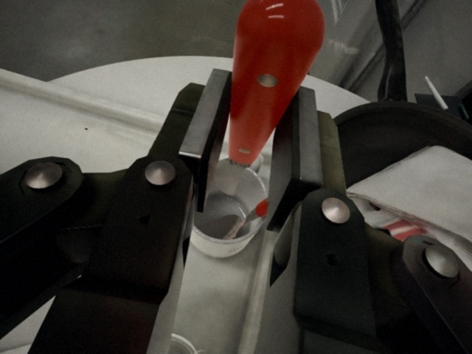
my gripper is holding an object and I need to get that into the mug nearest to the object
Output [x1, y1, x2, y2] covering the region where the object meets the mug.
[150, 130, 310, 290]
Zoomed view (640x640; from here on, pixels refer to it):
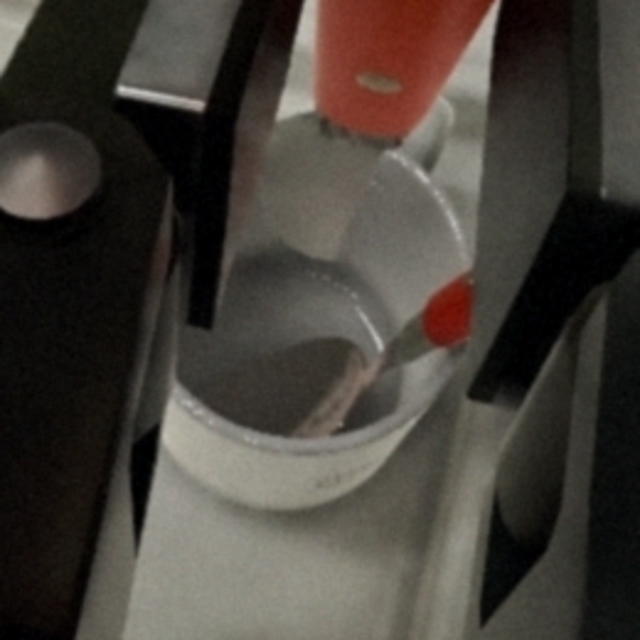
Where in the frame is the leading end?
(311, 254)
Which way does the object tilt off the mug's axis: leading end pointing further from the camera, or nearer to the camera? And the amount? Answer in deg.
11° further
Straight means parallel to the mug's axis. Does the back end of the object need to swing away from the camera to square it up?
Yes
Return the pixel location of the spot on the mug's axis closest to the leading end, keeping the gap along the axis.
(308, 256)
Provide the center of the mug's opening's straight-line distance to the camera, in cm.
26.9 cm
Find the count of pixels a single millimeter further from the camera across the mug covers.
4.1
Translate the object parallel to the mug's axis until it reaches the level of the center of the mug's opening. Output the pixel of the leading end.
(306, 273)
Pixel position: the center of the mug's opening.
(304, 275)
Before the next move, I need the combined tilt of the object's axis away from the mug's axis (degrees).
11
